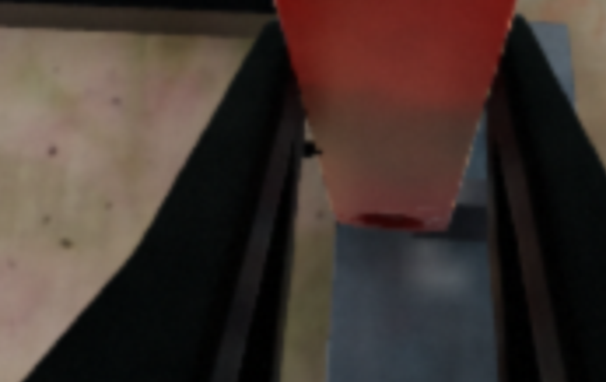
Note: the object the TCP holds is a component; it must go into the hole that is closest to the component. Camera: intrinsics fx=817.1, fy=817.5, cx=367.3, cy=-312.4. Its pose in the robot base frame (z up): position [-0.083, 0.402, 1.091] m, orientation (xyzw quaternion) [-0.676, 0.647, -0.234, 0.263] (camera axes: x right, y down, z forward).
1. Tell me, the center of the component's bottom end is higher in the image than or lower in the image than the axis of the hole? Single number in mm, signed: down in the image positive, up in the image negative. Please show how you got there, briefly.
Lower end at (391, 201), hole at (468, 209)
Gap along the axis ≈ 1.8 mm
Pushed straight in, it lands at (391, 203)
Its miss has a component of 6.2 px up in the image
Scale that way ≈ 6.3 px/mm
Offset = 6.2 / 6.3 = 1.0 mm
Answer: -1.0
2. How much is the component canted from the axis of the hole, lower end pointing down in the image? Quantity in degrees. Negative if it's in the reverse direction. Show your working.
Lower end at (391, 201)
50 mm back along its center line: (392, 131)
If it were straight, that would be at (390, 134)
The difference has a component of 3.3 px up in the image
At about 8.0 px/mm, that's 3.3 / 8.0 = 0.4 mm
Its upper end leans asin(0.4 / 50) = 0° that way
Answer: 0
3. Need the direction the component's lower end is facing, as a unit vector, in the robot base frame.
[-0.01, 0.01, -1.00]
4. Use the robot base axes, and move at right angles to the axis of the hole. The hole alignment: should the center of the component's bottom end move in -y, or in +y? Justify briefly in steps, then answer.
Move right ≈ 14.1 mm, along [0.05, -1.00, 0.00]
Move down in the image ≈ 1.0 mm, along [-1.00, -0.05, 0.00]
y: 14.1 × -1.0 + 1.0 × -0.05 = -14.2 mm
Answer: -y
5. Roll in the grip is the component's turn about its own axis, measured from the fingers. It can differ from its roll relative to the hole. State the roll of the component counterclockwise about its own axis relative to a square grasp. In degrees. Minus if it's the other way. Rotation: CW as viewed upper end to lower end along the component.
-1
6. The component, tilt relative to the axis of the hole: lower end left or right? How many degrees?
0 deg
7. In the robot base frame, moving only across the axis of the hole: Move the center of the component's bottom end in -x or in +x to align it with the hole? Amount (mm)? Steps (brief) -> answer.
Move right ≈ 14.1 mm, along [0.05, -1.00, 0.00]
Move down in the image ≈ 1.0 mm, along [-1.00, -0.05, 0.00]
x: 14.1 × 0.05 + 1.0 × -1.0 = -0.3 mm
Answer: -x, 0.3 mm
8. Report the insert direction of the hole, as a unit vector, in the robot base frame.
[0.00, 0.00, -1.00]
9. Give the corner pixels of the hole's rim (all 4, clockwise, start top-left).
(412, 175), (522, 181), (526, 244), (411, 237)
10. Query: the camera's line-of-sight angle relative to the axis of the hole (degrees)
10 deg
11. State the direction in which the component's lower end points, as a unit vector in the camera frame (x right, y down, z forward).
[0.02, 0.67, 0.75]
